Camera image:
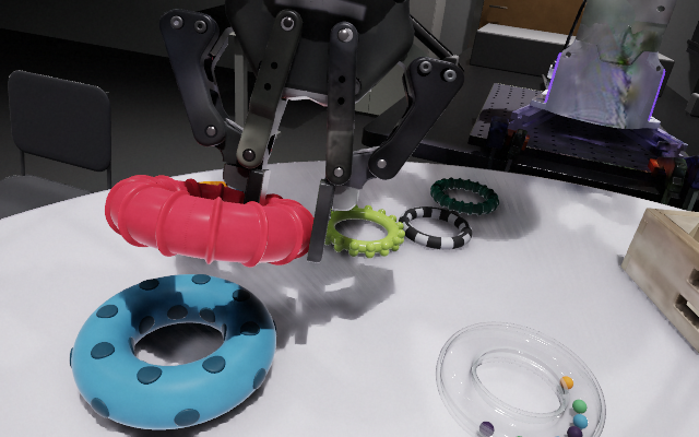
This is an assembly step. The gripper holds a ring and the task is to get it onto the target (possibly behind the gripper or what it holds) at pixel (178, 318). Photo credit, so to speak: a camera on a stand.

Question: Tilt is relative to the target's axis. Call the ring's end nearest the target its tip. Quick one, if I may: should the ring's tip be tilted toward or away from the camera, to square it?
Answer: Away
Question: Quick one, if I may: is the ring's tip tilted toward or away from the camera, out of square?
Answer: Toward
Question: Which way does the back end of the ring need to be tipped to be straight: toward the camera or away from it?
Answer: The back end needs to be tipped toward the camera.
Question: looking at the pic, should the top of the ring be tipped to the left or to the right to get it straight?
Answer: left
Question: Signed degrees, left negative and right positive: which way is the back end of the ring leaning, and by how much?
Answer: +11°
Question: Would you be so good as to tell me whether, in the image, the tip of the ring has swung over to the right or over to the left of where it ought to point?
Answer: It has swung 11° over to the left.
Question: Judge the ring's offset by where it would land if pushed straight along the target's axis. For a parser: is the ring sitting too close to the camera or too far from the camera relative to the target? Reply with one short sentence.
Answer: It is too far from the camera.
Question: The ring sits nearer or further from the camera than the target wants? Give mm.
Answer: Further, 9.4 mm.
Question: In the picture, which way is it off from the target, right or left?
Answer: right
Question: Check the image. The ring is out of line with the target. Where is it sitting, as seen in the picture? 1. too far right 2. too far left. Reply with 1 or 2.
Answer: 1
